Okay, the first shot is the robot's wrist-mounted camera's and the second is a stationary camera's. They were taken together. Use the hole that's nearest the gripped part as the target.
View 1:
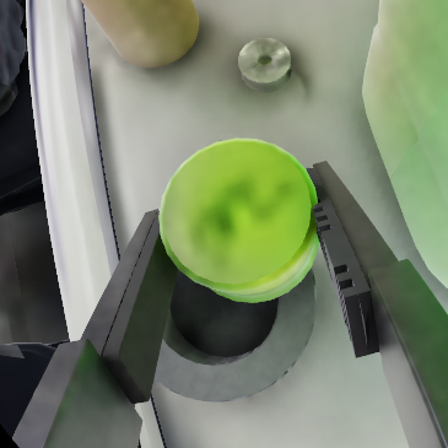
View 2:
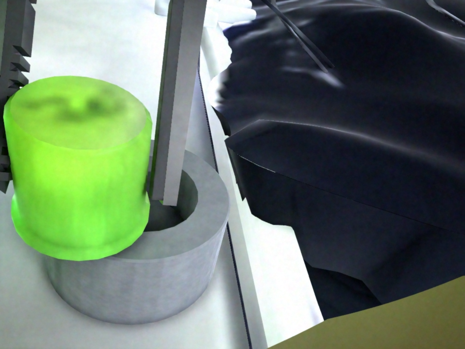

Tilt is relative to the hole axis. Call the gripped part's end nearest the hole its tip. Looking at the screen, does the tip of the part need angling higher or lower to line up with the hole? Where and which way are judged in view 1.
Higher
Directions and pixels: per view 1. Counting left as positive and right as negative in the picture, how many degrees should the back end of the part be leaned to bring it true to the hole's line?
-3°
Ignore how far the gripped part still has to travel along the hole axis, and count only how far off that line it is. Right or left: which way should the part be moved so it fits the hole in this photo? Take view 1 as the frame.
left
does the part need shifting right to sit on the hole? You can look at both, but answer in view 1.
no
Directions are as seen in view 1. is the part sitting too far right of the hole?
yes
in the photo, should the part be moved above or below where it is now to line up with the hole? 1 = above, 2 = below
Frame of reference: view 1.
2
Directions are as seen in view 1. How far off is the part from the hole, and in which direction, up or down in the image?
17.6 mm up
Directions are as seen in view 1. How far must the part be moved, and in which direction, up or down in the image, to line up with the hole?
17.6 mm down
